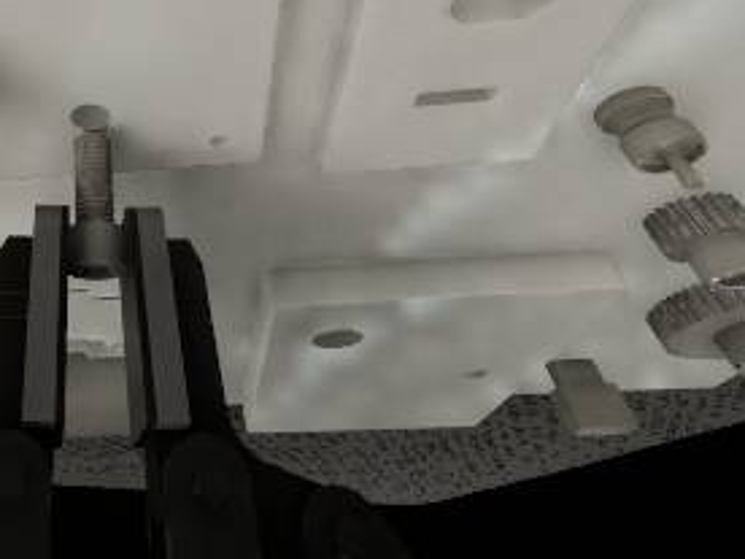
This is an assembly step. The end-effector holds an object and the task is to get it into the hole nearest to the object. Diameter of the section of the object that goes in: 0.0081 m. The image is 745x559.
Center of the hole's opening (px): (90, 117)
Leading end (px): (91, 140)
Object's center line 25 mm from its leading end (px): (96, 254)
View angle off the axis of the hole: 51°

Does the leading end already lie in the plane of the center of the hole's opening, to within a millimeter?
No
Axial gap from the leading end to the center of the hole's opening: 5.1 mm
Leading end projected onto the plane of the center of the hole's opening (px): (91, 122)
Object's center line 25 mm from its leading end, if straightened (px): (95, 246)
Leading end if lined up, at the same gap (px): (91, 135)

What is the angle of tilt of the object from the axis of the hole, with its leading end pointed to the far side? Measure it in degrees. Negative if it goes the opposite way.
-9

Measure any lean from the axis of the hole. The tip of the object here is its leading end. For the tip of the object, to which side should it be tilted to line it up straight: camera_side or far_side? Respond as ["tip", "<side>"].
["tip", "far_side"]

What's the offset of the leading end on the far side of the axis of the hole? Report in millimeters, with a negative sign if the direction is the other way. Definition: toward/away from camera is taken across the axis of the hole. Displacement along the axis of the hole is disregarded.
+1.9

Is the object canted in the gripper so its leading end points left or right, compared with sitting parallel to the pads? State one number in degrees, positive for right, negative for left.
-1

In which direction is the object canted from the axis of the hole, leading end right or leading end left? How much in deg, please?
0°

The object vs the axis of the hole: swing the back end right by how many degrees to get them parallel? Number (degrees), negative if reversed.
0
